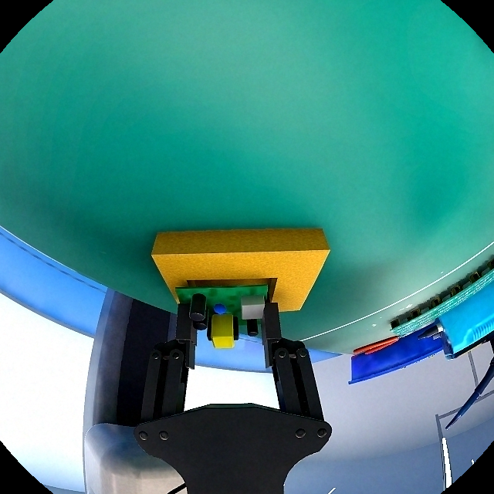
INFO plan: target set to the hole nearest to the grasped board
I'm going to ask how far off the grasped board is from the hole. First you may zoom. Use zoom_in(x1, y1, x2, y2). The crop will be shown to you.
zoom_in(160, 220, 340, 400)
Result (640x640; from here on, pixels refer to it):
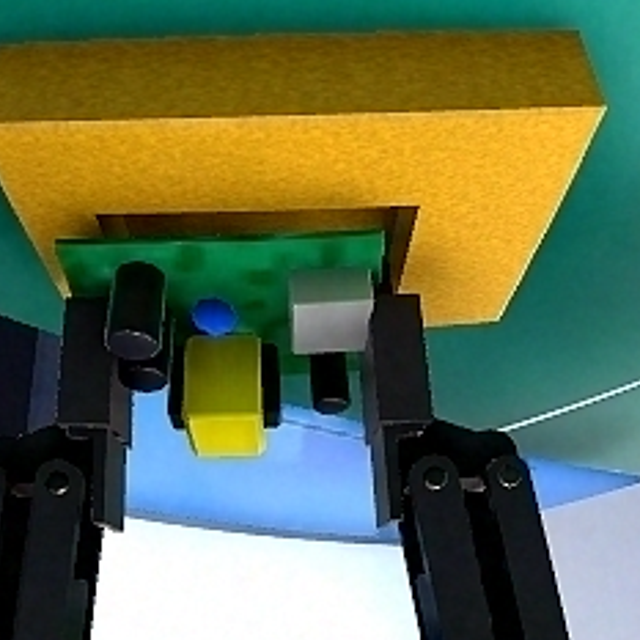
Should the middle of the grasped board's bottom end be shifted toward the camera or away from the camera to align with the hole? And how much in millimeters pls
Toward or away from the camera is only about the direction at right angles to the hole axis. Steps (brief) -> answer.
Leading end at (226, 310), hole at (260, 268)
Gap along the axis ≈ 8.7 mm
Pushed straight in, it lands at (227, 263)
Its miss has a component of 4.8 px toward the camera
Scale that way ≈ 2.78 px/mm
Offset = 4.8 / 2.78 = 1.7 mm
=> away, 1.7 mm
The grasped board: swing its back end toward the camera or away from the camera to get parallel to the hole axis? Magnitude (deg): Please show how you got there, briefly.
Leading end at (226, 310)
10 mm back along its center line: (225, 362)
If it were straight, that would be at (226, 369)
The difference has a component of 4.9 px toward the camera
At about 2.24 px/mm, that's 4.9 / 2.24 = 2.2 mm
Its back end leans asin(2.2 / 10) = 13° that way, so its leading end points away from the camera
=> away, 13 degrees
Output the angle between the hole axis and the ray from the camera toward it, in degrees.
62 degrees
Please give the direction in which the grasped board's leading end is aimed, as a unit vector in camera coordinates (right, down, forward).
[-0.06, -0.60, 0.80]
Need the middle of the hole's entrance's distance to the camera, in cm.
13.0 cm
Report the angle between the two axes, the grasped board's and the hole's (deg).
13 degrees
